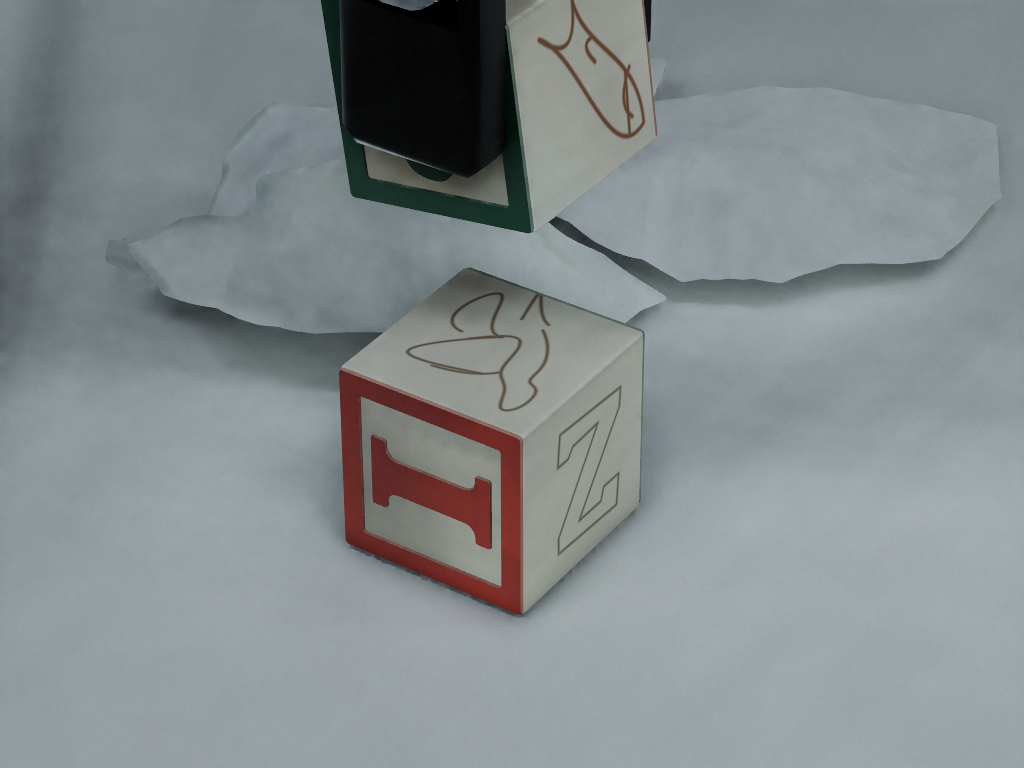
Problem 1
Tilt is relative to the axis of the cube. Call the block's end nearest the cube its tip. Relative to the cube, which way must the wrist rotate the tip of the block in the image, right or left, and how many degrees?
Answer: Left, 6 degrees
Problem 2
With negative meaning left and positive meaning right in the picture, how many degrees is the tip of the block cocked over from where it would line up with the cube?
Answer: 6°
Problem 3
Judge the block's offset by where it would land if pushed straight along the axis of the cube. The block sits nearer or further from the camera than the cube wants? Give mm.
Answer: Further, 11 mm.
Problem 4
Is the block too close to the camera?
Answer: No.
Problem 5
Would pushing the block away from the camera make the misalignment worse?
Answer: Yes
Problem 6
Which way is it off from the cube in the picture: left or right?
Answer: Right
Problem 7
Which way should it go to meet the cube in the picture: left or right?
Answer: Left
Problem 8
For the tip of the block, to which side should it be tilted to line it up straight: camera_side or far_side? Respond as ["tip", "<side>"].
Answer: ["tip", "far_side"]
